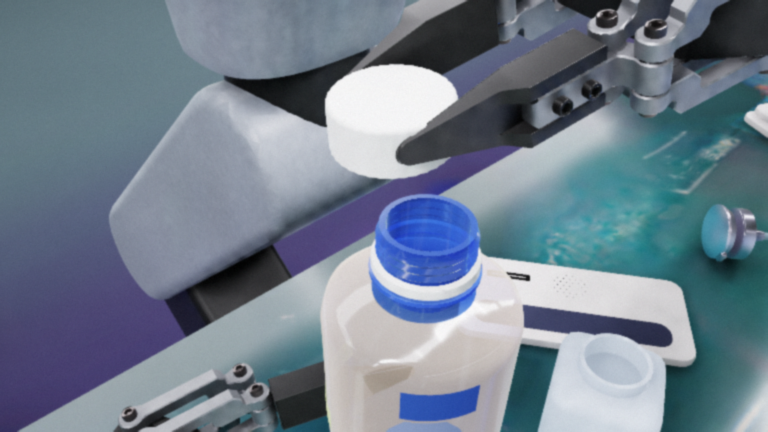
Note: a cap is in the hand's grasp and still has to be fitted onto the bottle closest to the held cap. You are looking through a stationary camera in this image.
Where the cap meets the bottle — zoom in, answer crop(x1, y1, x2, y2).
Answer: crop(160, 70, 490, 400)
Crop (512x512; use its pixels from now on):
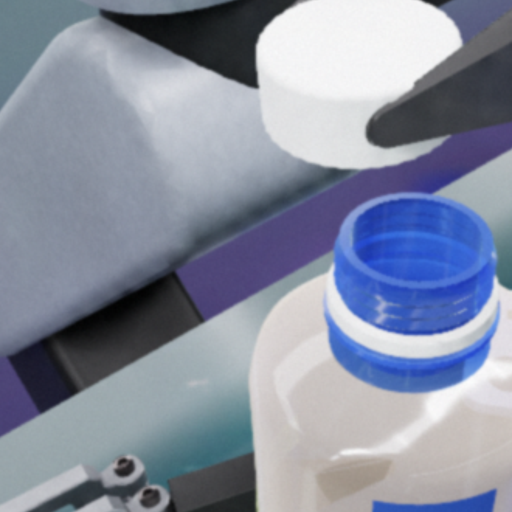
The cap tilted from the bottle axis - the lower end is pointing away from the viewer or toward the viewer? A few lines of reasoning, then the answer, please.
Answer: If it were straight, the cap would be seen about 58° from end-on
It's seen about 56° from end-on
Its top leans 58 - 56 = 2° toward the viewer, so its lower end points away from the viewer
Answer: Away
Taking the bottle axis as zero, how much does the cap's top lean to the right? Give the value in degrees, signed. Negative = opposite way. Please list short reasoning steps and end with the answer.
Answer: Lower end at (361, 110)
10 mm back along its center line: (359, 63)
If it were straight, that would be at (363, 62)
The difference has a component of 3.9 px to the left
At about 5.56 px/mm, that's 3.9 / 5.56 = 0.7 mm
Its top leans asin(0.7 / 10) = 4° that way, so its lower end points to the right
Answer: -4
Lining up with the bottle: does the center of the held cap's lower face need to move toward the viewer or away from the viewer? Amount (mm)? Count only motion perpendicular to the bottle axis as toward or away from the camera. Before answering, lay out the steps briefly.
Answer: Lower end at (361, 110), bottle at (416, 237)
Gap along the axis ≈ 24.4 mm
Pushed straight on, it lands at (357, 214)
Its miss has a component of 19.5 px away from the viewer
Scale that way ≈ 3.12 px/mm
Offset = 19.5 / 3.12 = 6.2 mm
Answer: Toward, 6.2 mm
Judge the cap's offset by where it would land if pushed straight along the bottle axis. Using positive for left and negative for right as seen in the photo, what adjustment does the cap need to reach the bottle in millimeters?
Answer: -11.8 mm
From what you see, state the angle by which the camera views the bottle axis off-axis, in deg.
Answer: 52 degrees
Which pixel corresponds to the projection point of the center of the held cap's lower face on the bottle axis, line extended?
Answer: (424, 132)
